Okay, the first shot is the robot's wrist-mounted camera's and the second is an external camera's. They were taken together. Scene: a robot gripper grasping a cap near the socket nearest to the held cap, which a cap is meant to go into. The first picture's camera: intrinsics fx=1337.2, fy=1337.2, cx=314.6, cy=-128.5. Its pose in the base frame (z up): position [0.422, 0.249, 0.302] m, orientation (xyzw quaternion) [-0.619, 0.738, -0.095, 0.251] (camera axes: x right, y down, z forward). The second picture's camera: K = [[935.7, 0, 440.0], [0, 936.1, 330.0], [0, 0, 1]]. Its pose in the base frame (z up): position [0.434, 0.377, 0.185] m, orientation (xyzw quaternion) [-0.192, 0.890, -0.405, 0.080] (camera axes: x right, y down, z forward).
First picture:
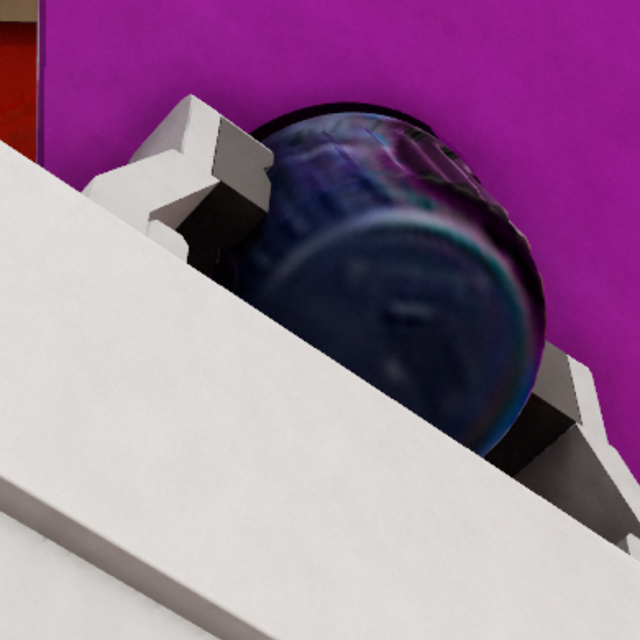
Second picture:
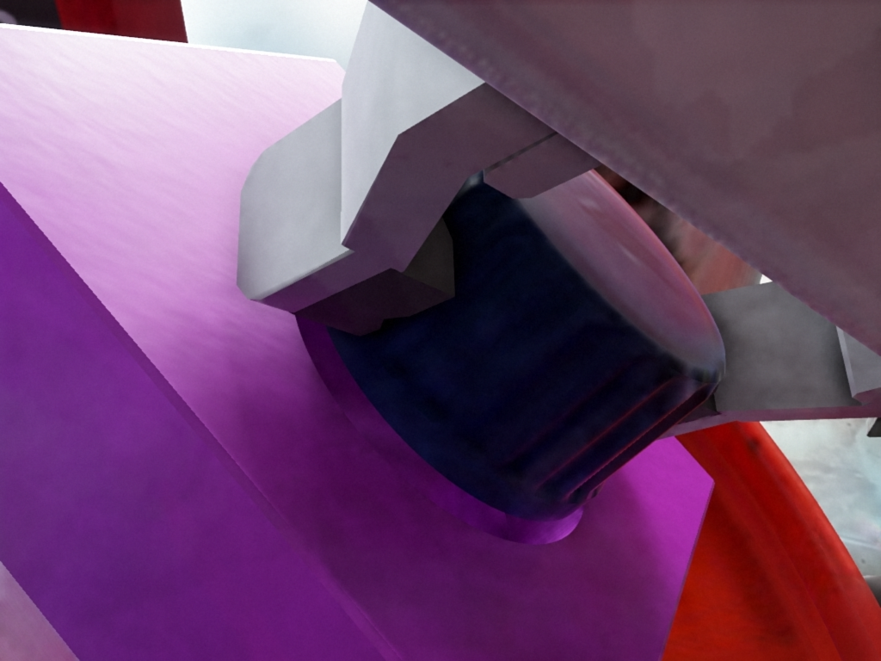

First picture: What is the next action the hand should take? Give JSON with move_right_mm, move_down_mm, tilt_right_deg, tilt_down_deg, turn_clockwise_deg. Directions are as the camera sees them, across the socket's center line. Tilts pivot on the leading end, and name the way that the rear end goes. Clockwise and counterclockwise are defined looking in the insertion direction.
{"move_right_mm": -0.3, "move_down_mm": 0.4, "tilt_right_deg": 0, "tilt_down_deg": -1, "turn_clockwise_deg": 0}
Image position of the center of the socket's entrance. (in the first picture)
[338, 267]
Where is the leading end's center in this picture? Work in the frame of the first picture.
[344, 270]
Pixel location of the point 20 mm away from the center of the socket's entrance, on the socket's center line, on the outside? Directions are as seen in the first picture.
[371, 316]
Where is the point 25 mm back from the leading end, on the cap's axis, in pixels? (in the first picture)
[388, 337]
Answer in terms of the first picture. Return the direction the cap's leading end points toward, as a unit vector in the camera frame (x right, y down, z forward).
[-0.21, -0.07, 0.97]
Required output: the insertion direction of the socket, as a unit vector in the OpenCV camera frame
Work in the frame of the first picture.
[-0.21, -0.05, 0.98]
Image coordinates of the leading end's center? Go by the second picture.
[459, 363]
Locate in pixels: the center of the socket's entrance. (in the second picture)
[449, 377]
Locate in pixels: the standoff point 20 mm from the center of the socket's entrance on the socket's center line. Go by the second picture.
[554, 279]
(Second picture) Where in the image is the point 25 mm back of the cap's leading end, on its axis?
[597, 239]
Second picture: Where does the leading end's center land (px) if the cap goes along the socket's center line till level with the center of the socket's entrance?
[447, 374]
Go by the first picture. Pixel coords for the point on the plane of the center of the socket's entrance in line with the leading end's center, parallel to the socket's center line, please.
[340, 264]
